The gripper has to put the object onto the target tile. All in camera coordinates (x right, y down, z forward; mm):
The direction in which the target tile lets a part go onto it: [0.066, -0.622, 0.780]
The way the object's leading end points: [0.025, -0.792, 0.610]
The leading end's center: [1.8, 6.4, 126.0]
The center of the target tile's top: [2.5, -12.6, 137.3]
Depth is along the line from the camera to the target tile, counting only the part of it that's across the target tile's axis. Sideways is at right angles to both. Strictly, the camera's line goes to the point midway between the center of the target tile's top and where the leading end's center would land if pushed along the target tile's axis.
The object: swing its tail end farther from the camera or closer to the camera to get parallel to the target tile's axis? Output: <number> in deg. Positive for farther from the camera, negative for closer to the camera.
-14
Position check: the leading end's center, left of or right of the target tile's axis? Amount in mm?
Right, 1.2 mm
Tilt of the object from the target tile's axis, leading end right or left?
Left
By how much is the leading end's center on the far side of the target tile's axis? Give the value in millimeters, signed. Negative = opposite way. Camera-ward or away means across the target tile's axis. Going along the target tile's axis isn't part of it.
7.8
